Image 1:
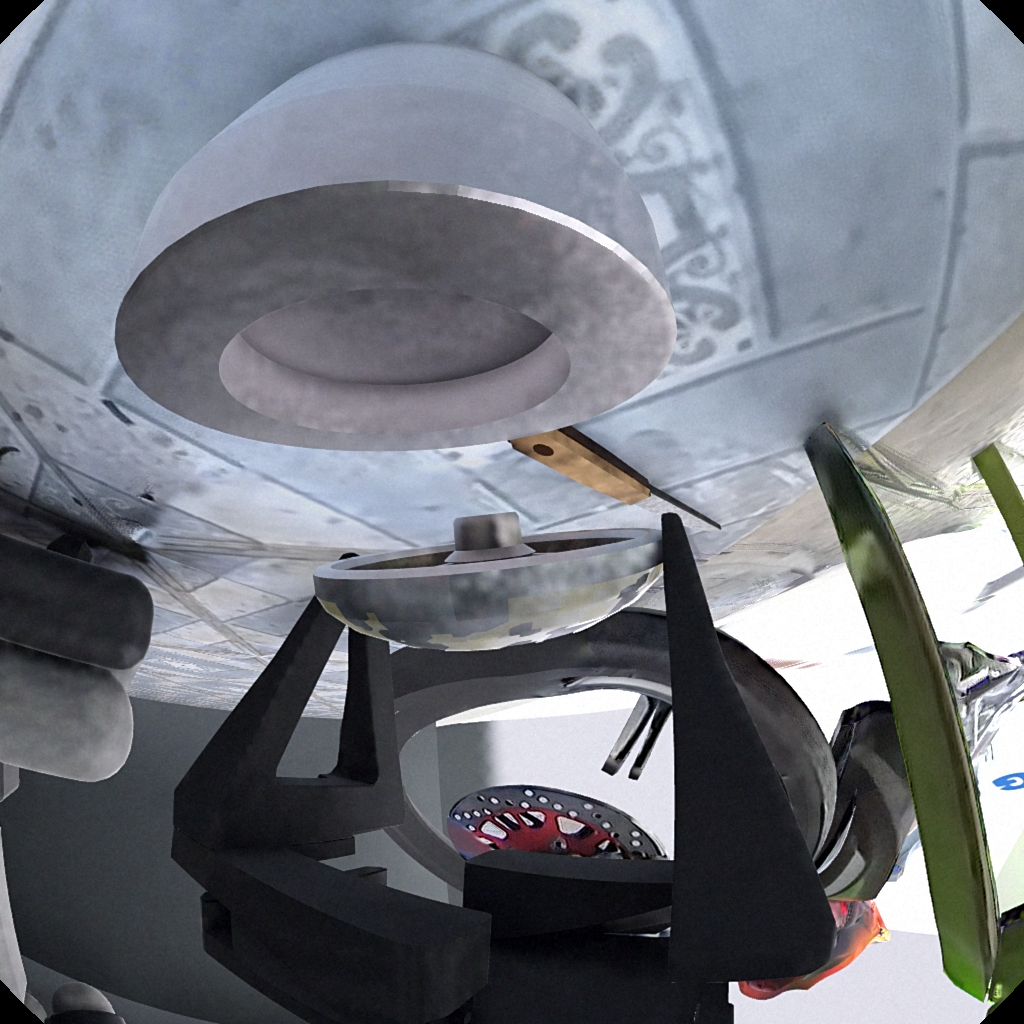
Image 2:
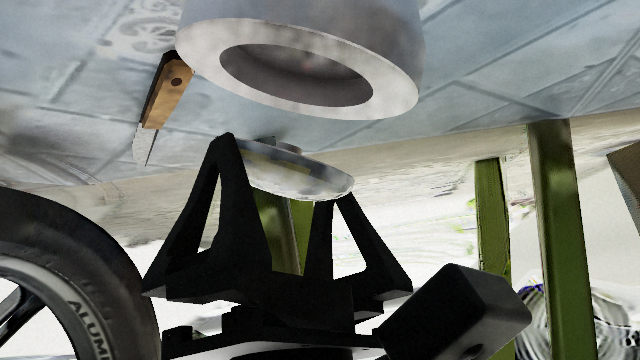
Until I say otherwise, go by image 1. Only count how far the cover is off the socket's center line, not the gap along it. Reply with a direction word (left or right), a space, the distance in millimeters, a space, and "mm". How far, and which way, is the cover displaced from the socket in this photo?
right 19.3 mm
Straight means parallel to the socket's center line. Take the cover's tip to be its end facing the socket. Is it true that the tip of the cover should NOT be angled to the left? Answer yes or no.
yes
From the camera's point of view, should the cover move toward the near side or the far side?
Toward the near side.
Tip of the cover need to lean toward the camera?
No
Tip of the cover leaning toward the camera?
Yes
